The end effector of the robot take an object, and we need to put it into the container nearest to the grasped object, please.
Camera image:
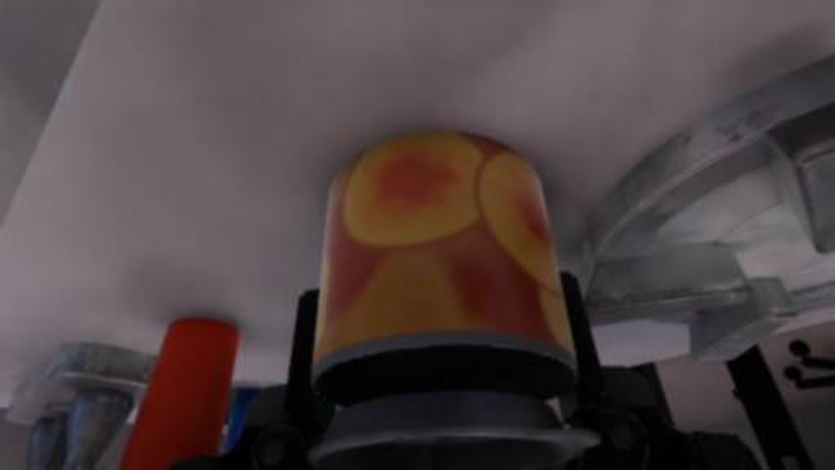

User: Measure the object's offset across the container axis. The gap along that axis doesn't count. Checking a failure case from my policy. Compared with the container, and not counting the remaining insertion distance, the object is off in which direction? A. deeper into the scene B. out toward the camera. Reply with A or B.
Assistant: A
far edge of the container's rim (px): [444, 416]
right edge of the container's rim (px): [571, 385]
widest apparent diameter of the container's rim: 259 px
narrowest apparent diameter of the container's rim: 71 px
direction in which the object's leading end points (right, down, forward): [-0.03, -0.82, 0.57]
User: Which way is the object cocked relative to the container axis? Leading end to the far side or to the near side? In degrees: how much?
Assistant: 1° to the far side
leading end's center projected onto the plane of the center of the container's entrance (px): [441, 401]
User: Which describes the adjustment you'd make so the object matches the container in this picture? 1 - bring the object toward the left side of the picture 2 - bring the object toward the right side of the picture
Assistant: 2
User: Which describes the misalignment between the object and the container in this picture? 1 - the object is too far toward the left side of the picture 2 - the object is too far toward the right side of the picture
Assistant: 1
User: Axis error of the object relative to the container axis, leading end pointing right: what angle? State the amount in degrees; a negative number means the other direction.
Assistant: -1
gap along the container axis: 0.46 cm
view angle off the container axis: 76°
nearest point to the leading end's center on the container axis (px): [444, 410]
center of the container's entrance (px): [443, 389]
